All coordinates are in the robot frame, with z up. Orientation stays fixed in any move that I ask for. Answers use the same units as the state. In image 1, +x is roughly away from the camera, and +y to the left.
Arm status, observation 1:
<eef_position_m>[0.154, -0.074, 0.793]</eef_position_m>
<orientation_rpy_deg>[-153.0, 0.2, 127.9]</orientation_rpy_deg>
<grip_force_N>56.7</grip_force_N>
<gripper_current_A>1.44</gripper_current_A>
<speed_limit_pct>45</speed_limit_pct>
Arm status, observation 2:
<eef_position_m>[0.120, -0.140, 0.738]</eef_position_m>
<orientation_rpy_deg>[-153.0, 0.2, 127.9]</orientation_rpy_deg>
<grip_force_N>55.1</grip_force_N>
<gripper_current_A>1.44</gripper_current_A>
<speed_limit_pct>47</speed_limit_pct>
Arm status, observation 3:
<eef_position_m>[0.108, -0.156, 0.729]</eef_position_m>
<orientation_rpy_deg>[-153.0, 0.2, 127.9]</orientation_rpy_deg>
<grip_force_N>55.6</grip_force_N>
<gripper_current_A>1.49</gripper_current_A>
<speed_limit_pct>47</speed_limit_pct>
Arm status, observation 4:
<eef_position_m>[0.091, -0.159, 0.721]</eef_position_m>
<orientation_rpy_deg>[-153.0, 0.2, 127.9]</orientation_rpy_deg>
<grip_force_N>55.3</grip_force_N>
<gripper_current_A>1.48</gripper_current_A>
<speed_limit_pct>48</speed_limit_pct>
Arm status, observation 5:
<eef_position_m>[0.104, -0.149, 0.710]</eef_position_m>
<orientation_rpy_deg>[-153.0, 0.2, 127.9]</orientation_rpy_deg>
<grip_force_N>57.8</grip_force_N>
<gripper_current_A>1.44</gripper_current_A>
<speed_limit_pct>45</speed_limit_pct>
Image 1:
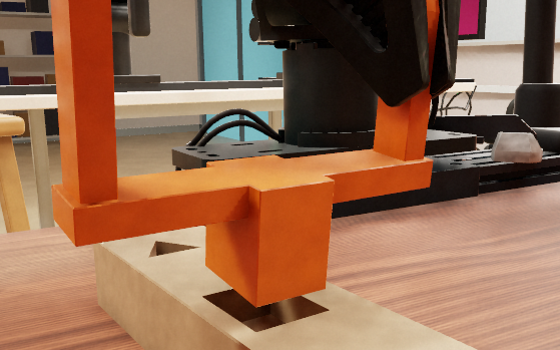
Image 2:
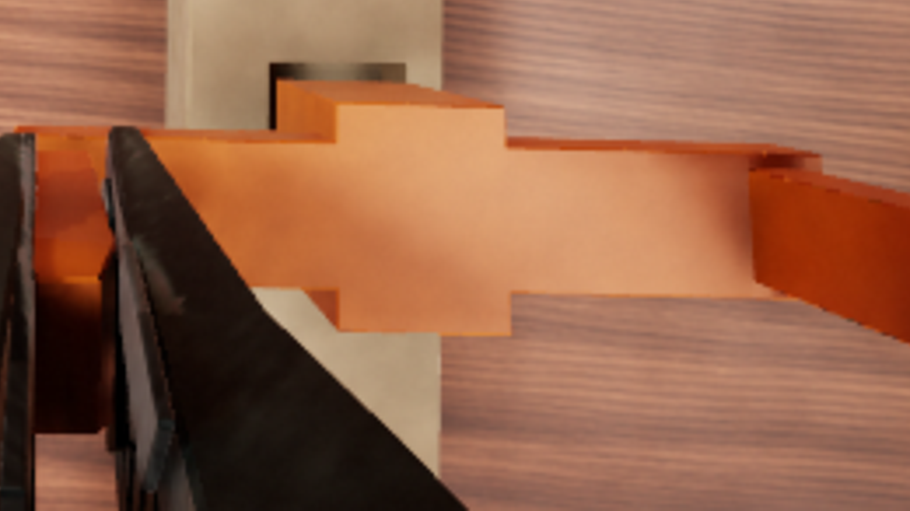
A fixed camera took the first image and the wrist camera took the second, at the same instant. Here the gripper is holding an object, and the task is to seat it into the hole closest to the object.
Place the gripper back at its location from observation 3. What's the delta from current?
[0.004, -0.007, 0.019]
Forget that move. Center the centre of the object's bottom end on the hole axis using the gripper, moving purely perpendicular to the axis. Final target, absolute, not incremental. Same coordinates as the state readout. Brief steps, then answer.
Now at [0.104, -0.149, 0.710]
Move by [-0.002, 0.000, 0.000]
x: 0.104 - 0.002 = 0.102
y: -0.149 + 0.000 = -0.149
z: 0.710 + 0.000 = 0.710
Answer: [0.102, -0.149, 0.710]
